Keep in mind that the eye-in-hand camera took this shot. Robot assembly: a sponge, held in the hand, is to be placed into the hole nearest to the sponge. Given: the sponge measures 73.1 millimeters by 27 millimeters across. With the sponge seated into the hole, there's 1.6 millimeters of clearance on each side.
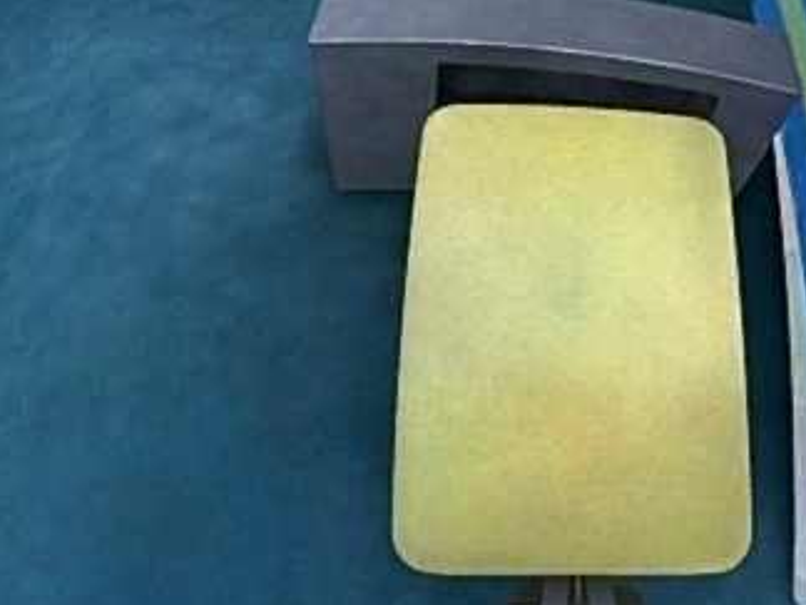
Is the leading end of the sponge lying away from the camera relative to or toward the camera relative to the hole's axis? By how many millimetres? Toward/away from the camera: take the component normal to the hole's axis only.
toward, 4 mm

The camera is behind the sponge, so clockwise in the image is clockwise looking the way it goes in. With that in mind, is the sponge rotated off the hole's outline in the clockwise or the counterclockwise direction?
It's rotated off in the counterclockwise direction.

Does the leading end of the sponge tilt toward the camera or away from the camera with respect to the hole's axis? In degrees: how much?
toward, 4°

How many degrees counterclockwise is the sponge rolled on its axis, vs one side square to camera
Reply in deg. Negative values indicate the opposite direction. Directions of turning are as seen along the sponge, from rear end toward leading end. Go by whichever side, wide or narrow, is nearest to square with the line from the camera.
-5

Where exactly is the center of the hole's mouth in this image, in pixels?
(570, 111)

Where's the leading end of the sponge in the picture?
(572, 135)

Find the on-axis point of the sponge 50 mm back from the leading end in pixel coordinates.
(571, 307)

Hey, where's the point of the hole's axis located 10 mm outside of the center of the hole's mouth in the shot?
(570, 137)

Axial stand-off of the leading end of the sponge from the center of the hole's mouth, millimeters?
13 mm

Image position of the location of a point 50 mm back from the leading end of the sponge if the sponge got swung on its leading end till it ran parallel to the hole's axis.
(573, 300)

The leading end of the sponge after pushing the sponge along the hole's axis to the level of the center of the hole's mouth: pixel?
(572, 102)
